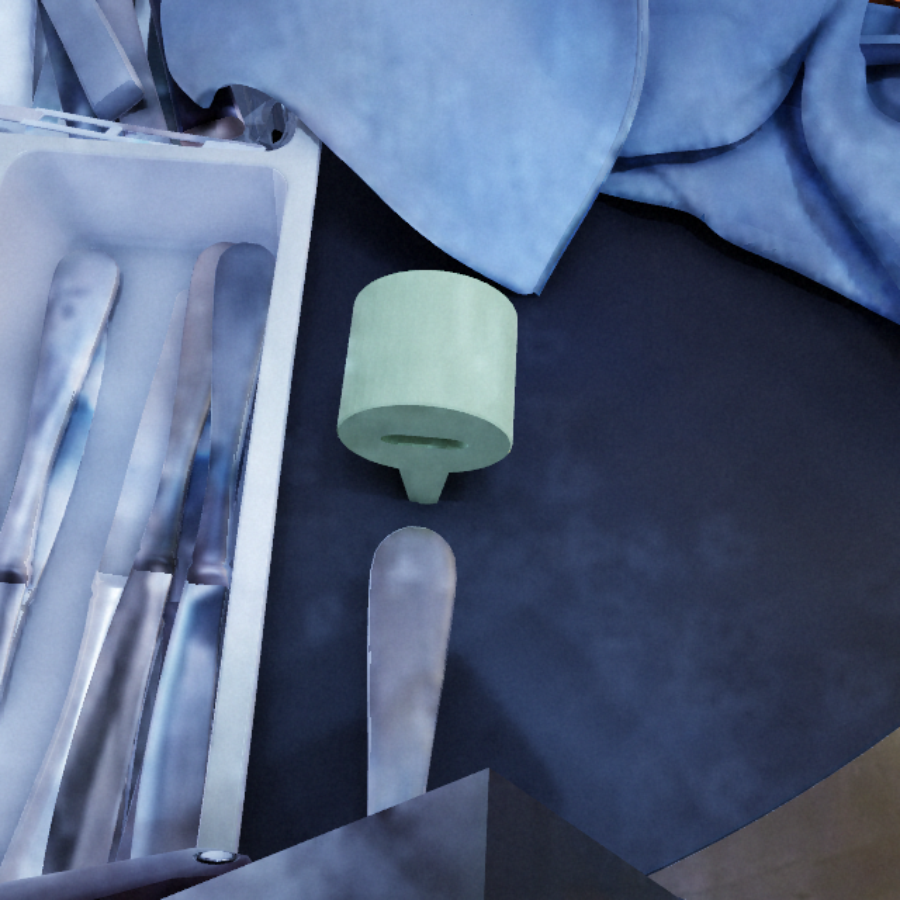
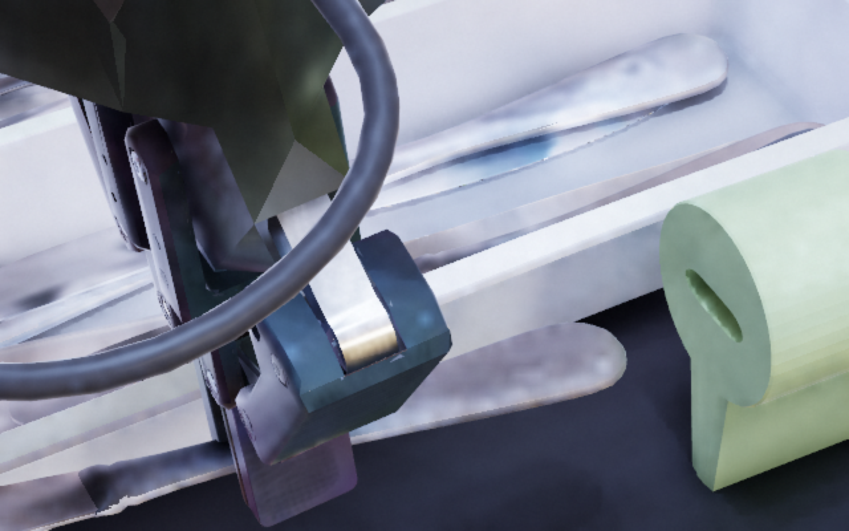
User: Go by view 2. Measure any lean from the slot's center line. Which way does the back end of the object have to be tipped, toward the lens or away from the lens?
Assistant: Away from the lens

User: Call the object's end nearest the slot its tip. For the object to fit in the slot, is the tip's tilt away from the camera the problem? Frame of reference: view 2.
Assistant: Yes

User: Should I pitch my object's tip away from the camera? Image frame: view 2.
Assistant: No.

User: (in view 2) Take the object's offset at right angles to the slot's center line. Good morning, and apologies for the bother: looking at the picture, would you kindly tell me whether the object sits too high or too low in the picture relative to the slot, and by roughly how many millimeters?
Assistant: Too low, by 1.1 mm

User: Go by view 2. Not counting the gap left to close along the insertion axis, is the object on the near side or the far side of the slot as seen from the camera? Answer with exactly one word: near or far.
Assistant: far

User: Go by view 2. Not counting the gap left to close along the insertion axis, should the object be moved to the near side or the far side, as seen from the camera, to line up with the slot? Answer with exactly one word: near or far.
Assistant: near

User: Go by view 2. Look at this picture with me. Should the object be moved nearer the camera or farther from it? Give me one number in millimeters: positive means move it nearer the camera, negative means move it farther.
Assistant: +1.1 mm

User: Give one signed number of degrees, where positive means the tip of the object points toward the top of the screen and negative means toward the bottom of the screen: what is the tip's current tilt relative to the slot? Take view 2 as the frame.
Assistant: -4

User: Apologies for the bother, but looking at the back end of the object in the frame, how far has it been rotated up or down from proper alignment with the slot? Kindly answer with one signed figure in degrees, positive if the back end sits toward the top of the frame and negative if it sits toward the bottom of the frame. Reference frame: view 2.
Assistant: +4°
